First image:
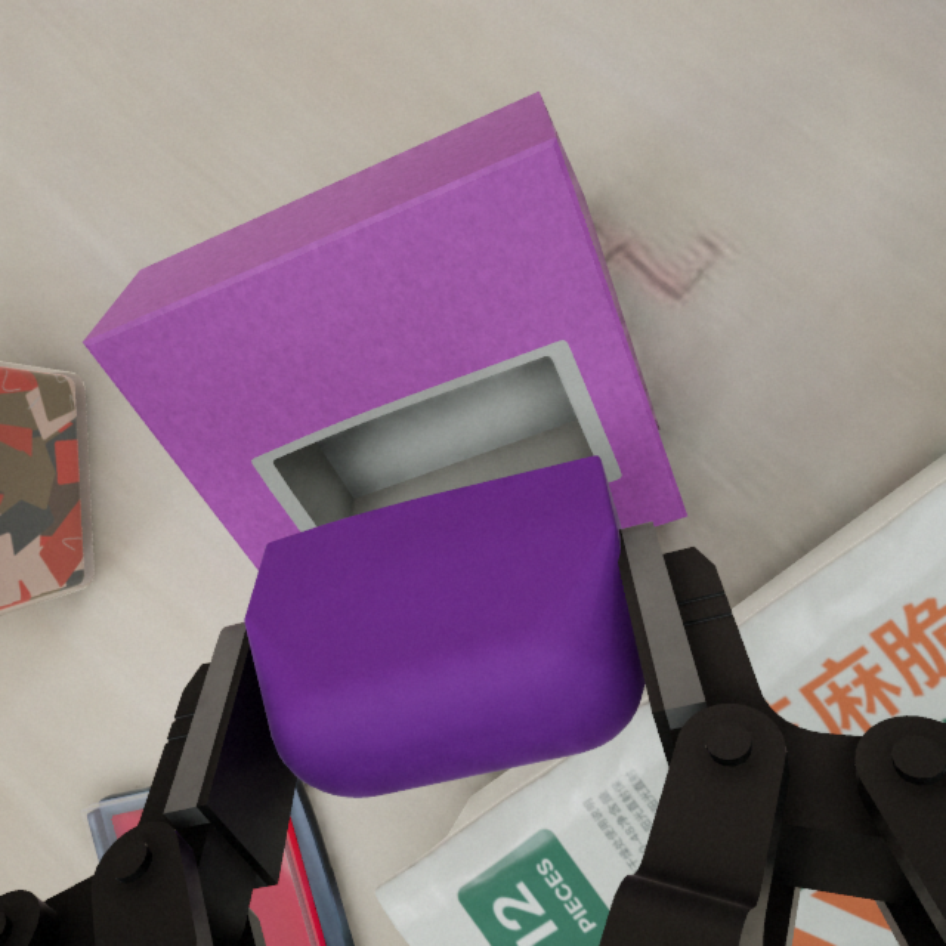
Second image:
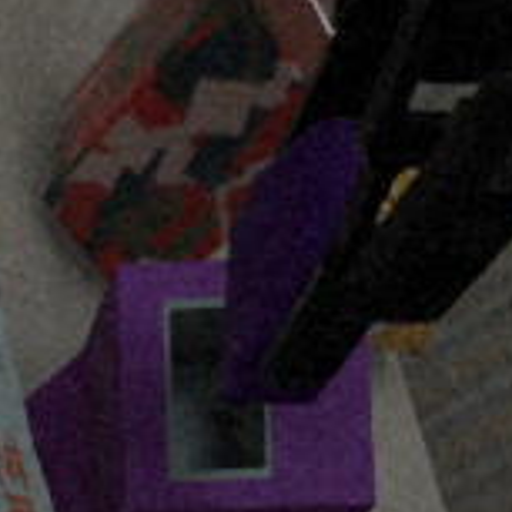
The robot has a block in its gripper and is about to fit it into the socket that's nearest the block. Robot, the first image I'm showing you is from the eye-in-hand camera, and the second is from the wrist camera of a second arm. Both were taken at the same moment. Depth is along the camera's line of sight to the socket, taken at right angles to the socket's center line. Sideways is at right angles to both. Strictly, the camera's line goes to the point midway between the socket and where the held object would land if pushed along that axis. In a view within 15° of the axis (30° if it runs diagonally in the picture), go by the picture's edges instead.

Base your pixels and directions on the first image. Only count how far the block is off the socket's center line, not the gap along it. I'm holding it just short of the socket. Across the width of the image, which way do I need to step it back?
To the left.
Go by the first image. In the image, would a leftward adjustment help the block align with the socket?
Yes
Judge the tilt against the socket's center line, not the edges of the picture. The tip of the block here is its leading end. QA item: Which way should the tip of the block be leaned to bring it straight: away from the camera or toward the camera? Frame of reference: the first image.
The tip should be leaned 1.7° away from the camera.
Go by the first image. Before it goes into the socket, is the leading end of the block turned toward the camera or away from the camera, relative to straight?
toward
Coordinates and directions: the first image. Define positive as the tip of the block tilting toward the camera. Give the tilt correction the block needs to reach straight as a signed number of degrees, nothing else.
-1.7
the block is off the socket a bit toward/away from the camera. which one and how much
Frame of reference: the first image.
toward, 3.8 mm
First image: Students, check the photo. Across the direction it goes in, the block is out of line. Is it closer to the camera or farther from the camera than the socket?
Closer
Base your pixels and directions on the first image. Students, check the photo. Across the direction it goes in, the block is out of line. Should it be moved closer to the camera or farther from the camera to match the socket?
Farther
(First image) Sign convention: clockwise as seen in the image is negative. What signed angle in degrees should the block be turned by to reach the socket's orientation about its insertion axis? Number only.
5.3
